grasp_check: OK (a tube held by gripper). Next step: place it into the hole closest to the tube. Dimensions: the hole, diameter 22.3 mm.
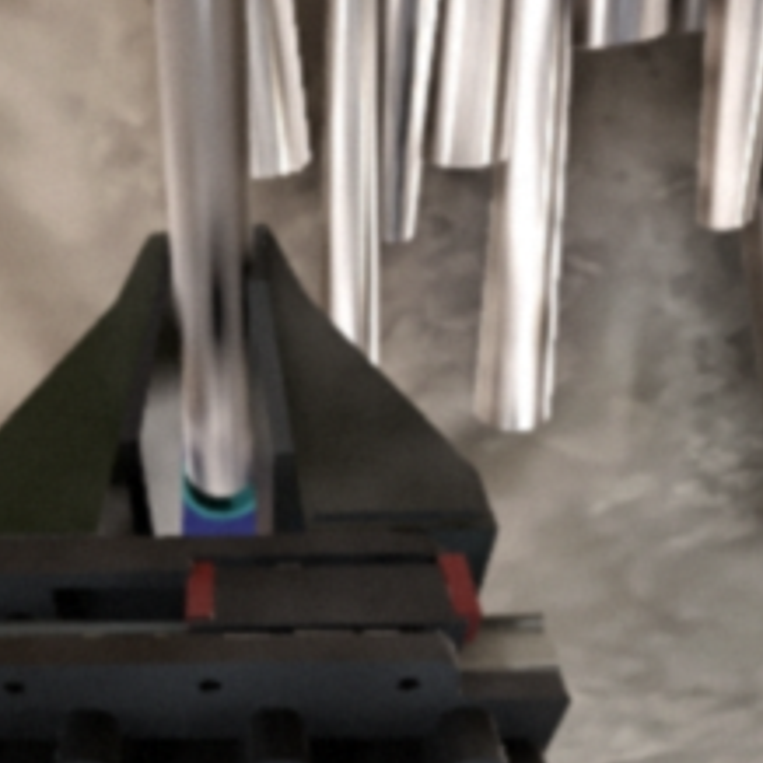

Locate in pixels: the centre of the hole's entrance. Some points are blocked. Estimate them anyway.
[223, 477]
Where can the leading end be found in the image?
[221, 462]
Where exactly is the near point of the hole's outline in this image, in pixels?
[230, 511]
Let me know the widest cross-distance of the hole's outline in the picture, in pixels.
78 px
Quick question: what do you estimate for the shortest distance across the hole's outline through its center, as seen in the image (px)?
68 px
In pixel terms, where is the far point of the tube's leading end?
[215, 430]
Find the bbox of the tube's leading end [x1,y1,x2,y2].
[185, 430, 257, 496]
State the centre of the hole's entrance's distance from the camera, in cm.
21.9 cm
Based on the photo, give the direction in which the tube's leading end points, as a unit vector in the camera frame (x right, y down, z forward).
[0.04, 0.49, 0.87]
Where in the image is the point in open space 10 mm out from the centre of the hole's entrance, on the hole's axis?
[220, 459]
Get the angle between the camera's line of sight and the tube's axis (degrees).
23.5 deg
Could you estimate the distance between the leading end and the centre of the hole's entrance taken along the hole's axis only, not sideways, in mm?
4.0 mm
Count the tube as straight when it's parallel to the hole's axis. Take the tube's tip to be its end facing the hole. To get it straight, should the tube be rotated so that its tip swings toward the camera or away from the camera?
Toward the camera
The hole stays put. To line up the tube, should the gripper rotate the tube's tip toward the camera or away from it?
Rotate the tip 6.8° toward the camera.
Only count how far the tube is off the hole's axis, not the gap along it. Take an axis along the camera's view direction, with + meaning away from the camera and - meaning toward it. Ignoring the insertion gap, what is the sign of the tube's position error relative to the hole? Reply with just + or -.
+
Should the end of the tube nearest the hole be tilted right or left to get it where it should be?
right
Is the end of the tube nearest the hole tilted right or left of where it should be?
left
